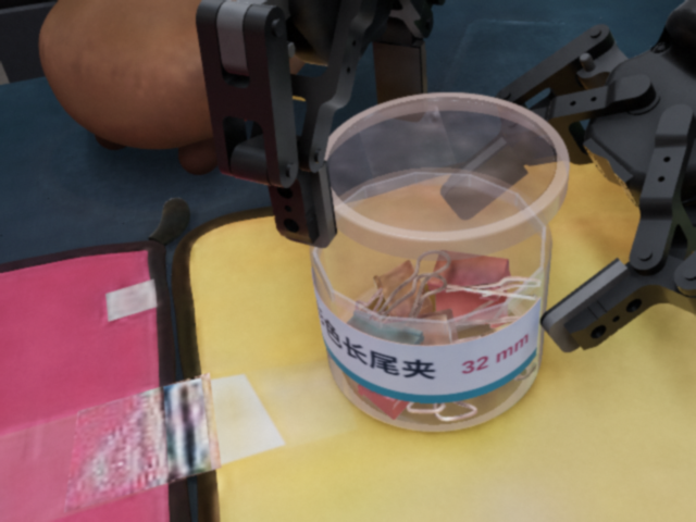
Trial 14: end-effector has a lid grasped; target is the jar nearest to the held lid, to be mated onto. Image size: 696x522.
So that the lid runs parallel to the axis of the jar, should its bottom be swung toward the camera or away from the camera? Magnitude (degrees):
1° toward

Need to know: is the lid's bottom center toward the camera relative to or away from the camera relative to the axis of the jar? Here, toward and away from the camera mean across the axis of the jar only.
Away

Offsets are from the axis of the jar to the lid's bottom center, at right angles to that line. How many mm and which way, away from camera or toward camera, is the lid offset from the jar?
23 mm away from the camera.
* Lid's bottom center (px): (440, 177)
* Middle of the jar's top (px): (428, 239)
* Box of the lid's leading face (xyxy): [317, 110, 567, 260]
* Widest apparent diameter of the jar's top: 232 px
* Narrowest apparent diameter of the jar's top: 150 px
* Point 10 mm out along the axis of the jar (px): (427, 219)
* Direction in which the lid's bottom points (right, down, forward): [0.09, 0.74, 0.67]
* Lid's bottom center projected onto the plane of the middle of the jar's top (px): (441, 202)
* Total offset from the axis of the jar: 24 mm
